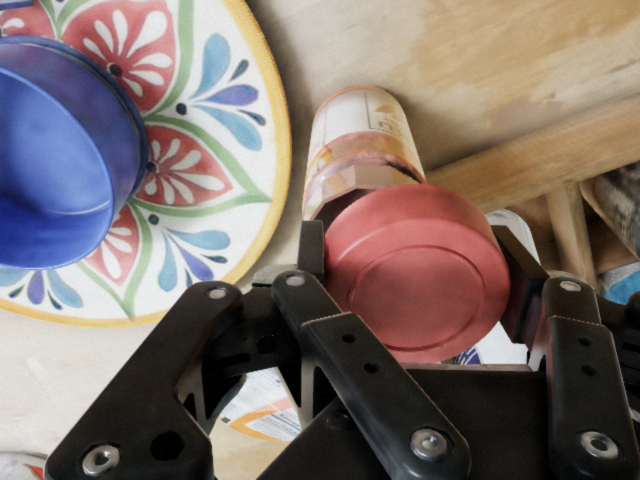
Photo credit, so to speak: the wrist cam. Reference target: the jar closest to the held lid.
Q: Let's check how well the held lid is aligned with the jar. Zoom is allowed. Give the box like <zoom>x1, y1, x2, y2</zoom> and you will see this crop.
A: <zoom>270, 100, 630, 460</zoom>
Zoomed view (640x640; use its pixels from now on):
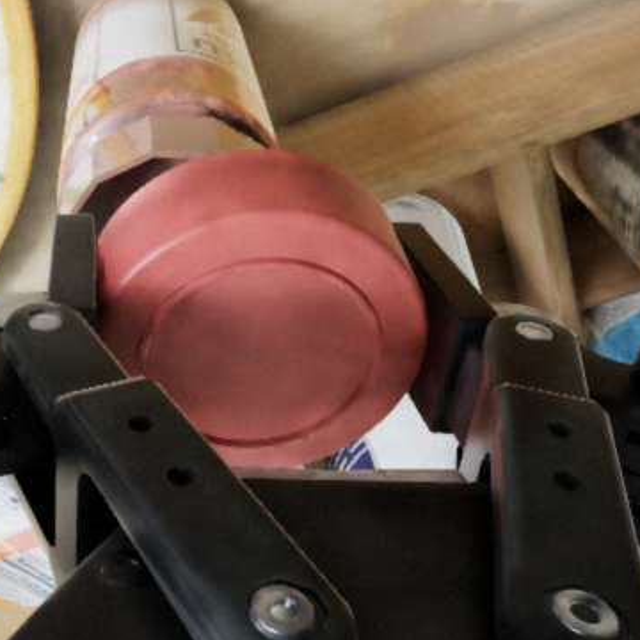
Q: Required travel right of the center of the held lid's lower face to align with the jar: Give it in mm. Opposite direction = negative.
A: -11
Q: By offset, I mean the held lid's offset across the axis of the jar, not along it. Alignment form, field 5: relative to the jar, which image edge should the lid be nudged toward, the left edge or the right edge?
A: Left edge
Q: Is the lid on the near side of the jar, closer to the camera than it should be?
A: Yes
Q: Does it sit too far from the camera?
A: No.
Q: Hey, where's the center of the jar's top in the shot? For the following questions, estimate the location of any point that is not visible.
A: x=177, y=258
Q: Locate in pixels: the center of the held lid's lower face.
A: x=241, y=288
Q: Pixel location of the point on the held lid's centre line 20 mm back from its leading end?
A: x=259, y=360
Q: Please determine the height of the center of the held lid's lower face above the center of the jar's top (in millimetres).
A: 20 mm
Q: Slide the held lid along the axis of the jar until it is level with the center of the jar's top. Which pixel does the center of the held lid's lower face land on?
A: x=228, y=229
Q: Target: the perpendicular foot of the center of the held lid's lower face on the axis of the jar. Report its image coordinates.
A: x=184, y=318
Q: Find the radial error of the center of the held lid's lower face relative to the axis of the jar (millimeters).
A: 12 mm
